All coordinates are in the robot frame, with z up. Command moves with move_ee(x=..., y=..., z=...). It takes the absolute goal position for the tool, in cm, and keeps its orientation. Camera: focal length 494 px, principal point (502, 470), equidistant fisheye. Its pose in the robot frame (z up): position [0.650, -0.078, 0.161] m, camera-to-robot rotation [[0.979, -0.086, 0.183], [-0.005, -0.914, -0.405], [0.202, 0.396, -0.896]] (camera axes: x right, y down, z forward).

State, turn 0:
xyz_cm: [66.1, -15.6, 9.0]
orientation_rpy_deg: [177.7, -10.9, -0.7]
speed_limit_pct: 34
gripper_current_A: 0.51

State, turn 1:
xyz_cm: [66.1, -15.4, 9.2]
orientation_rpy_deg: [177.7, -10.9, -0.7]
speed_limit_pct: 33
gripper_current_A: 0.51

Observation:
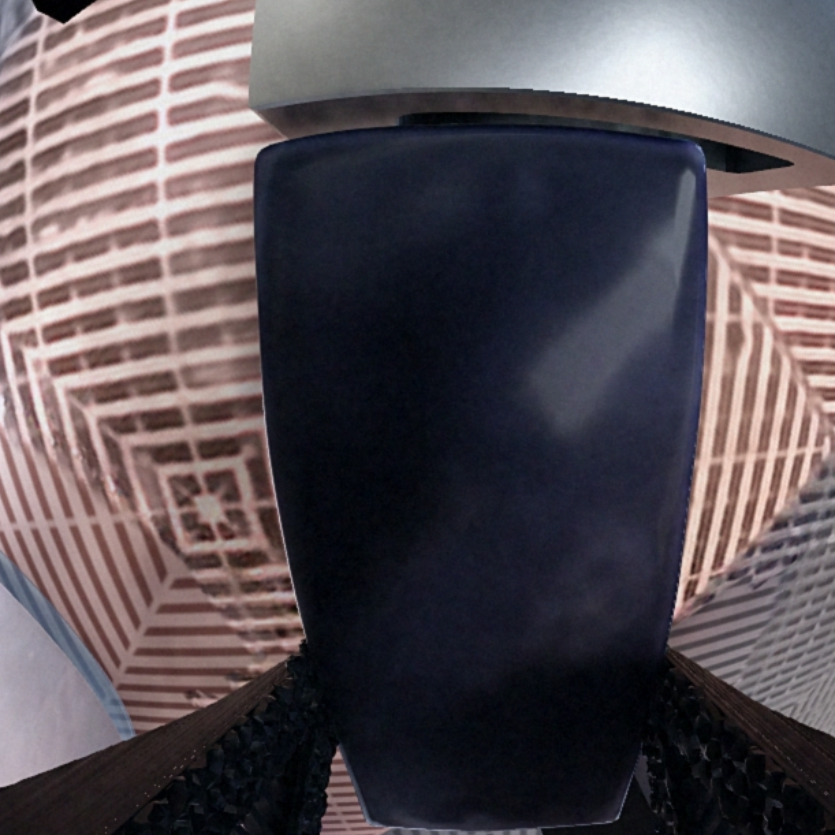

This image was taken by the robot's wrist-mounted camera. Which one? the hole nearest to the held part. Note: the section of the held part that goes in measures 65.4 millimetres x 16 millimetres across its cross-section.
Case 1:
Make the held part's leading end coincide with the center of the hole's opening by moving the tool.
move_ee(x=68.5, y=-15.1, z=8.4)
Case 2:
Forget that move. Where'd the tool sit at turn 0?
[66.1, -15.6, 9.0]
